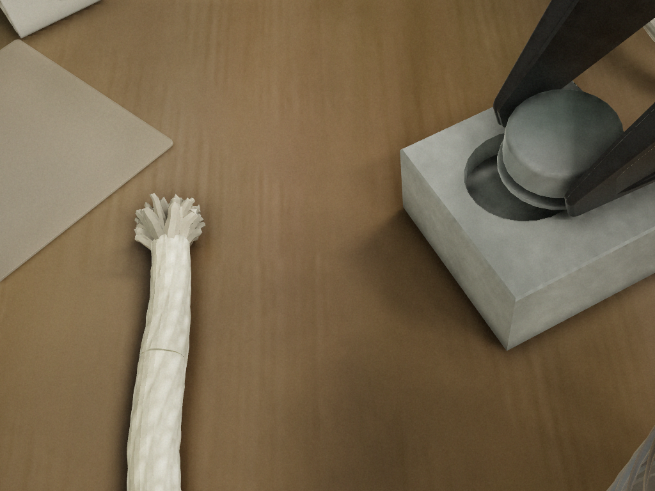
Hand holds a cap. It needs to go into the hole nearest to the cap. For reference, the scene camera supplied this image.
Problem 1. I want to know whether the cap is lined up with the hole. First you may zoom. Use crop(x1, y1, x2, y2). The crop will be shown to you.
crop(375, 40, 655, 320)
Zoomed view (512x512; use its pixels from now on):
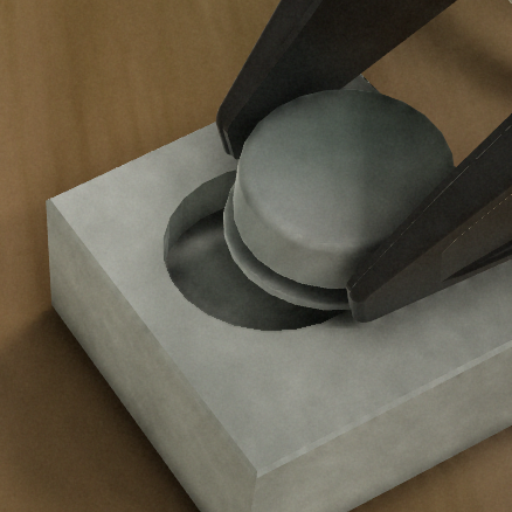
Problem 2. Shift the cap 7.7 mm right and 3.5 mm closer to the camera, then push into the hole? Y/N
No. That move goes the wrong way. Swing the cap's rear end 3° farther from the camera, pivoting on its bottom. Shift the cap 7.7 mm left and 3.5 mm closer to the camera. Then push it straight in.
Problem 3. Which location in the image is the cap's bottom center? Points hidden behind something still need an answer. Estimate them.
[331, 223]
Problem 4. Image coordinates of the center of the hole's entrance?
[272, 244]
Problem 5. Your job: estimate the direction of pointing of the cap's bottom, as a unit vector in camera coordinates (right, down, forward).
[0.10, 0.50, 0.86]
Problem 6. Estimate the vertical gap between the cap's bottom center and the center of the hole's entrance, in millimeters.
2.2
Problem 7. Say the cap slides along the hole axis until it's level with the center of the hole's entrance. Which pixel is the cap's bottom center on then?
[329, 233]
